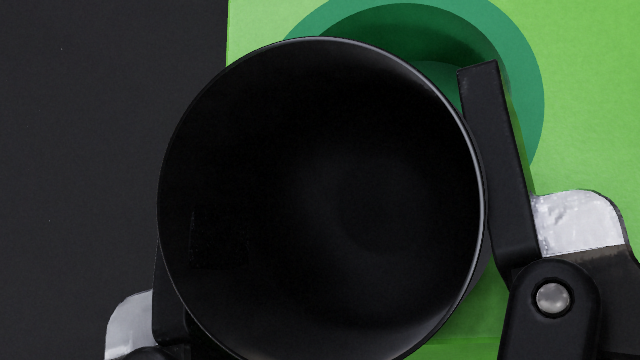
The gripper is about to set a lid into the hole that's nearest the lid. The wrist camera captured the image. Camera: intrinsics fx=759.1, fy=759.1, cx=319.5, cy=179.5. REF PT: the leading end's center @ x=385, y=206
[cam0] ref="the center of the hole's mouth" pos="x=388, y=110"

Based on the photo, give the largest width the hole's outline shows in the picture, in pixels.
243 px

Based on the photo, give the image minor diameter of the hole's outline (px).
216 px

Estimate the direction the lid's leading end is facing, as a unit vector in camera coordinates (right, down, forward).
[0.30, 0.03, 0.95]

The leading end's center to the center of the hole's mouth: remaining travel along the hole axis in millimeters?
3.7 mm

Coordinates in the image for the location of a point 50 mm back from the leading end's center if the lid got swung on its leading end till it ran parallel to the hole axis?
x=318, y=121

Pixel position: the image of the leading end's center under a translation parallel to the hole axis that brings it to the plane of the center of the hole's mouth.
x=388, y=210

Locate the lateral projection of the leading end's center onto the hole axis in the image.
x=384, y=103

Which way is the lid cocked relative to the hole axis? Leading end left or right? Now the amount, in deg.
Right, 1°

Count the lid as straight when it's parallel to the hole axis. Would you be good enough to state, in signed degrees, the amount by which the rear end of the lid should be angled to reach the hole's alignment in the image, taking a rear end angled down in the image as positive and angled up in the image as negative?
-16°

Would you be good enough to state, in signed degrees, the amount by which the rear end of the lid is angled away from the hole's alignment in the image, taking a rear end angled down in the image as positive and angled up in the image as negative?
+16°

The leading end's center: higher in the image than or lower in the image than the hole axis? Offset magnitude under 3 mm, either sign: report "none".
Lower

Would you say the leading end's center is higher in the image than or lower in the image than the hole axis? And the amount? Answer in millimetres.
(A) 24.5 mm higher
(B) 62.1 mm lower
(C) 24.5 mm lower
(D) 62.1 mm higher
C
